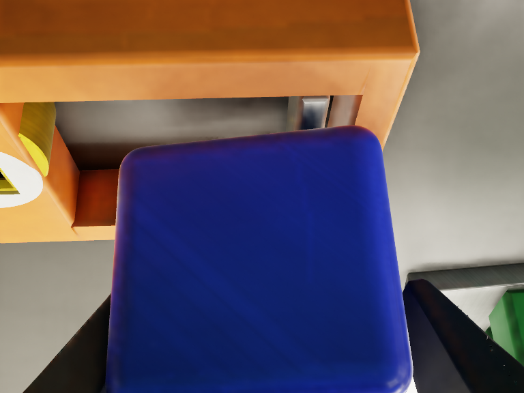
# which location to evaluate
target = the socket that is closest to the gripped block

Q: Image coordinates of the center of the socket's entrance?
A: (191,172)
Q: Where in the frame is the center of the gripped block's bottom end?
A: (261,181)
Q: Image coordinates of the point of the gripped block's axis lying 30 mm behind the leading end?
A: (269,348)
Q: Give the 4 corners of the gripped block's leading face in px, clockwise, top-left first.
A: (121,142), (373,114), (367,211), (182,228)
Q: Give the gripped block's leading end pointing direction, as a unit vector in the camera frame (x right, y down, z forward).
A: [-0.04, -0.91, 0.42]
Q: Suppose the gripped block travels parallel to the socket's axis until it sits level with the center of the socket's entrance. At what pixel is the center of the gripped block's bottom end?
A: (260,168)
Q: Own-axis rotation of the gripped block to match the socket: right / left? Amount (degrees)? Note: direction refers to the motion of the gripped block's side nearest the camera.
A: right, 9 degrees
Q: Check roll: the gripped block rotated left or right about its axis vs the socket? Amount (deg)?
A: left, 9 degrees
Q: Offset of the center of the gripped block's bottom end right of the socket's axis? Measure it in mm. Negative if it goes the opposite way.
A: +12.8
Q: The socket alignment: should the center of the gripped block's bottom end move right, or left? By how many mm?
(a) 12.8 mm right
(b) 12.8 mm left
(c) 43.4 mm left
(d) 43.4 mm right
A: b
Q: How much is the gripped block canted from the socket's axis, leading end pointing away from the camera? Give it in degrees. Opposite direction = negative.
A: -2
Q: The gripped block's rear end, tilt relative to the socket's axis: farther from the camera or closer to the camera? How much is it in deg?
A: farther, 2 degrees
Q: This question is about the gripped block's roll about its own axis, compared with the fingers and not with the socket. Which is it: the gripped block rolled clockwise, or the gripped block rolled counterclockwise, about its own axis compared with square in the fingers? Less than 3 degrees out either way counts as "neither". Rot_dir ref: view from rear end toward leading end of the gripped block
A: counterclockwise
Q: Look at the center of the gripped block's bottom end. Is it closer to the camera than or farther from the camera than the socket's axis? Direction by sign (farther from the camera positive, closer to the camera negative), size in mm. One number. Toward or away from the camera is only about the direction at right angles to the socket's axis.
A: -1.0
